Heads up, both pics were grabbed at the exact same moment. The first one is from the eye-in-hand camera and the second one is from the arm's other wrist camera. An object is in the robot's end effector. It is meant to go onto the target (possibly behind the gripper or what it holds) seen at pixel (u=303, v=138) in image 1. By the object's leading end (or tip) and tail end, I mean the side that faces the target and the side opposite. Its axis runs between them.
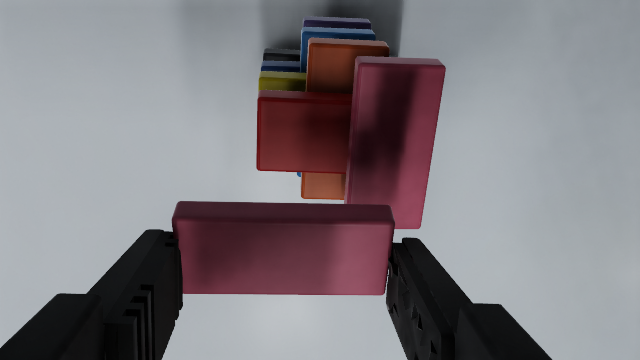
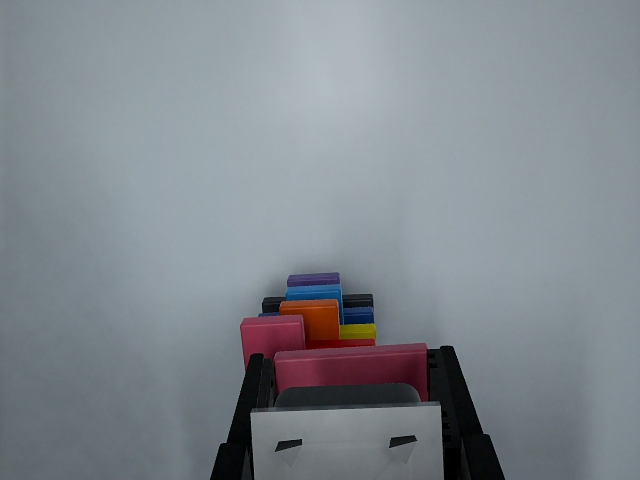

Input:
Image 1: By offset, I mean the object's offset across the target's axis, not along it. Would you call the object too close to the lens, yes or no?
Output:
No
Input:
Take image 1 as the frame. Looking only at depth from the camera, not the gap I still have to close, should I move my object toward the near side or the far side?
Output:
Toward the near side.
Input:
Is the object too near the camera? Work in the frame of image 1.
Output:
No
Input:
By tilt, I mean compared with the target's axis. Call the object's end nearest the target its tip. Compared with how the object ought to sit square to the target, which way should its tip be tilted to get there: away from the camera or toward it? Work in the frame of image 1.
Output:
Away from the camera
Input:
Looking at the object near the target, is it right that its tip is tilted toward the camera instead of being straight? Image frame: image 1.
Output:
Yes
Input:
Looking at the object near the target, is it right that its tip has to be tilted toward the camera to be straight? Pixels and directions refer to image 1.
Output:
No
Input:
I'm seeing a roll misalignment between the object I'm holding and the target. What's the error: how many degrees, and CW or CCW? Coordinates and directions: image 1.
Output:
1.6° CCW
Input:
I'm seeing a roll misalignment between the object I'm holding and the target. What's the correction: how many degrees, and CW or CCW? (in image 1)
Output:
1.6° CW
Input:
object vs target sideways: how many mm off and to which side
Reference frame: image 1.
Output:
5 mm, left
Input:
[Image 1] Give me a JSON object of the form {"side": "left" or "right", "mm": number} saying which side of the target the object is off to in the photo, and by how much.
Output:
{"side": "left", "mm": 5}
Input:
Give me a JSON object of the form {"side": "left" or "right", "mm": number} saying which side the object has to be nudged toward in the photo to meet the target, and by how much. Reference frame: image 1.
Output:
{"side": "right", "mm": 5}
